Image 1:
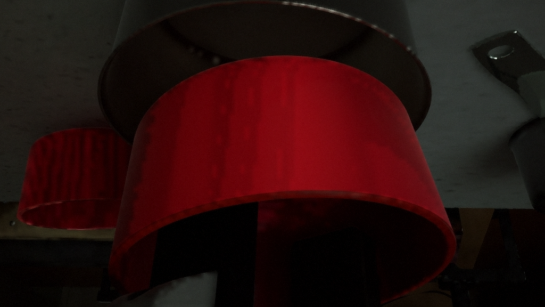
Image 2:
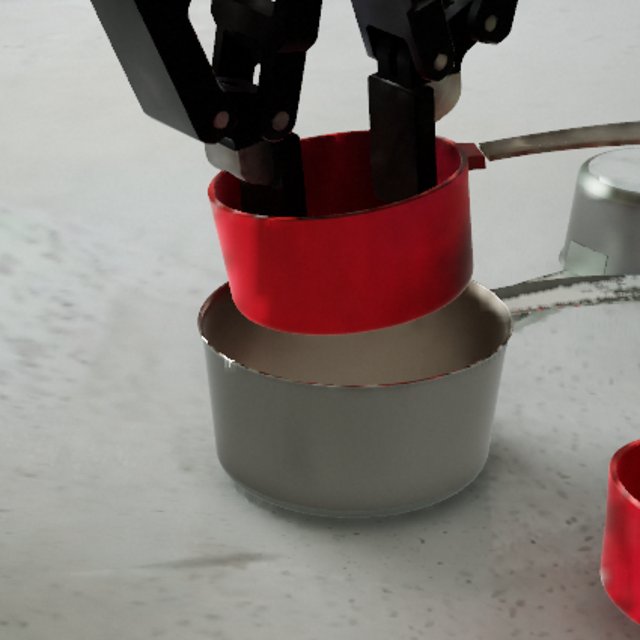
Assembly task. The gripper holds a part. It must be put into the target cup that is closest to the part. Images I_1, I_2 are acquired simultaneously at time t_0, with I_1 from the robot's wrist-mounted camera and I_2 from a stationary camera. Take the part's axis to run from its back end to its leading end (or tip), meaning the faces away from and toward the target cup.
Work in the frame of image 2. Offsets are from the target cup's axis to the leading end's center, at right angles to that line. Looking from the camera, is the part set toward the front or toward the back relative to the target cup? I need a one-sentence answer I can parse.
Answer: It is set toward the back.

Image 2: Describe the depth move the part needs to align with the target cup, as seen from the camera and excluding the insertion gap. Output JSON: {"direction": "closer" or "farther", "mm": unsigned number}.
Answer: {"direction": "closer", "mm": 1.0}

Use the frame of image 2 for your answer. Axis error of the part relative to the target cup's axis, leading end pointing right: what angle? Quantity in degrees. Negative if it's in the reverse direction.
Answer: 8

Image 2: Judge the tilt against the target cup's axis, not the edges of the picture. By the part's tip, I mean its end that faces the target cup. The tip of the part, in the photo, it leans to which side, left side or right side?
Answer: right

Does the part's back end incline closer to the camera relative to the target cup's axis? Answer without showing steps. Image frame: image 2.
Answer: No
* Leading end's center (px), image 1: (272, 142)
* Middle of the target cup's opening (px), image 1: (268, 117)
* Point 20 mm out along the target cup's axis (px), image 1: (268, 187)
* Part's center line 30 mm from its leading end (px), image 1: (281, 251)
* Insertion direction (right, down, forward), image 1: [0.00, -0.90, 0.44]
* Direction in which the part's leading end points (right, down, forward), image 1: [-0.07, -0.83, 0.56]
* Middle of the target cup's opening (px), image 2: (354, 318)
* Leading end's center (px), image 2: (354, 292)
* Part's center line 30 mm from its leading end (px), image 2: (341, 192)
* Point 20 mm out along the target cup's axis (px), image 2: (356, 254)
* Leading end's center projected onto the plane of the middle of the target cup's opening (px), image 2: (353, 317)
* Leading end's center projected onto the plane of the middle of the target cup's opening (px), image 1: (272, 116)
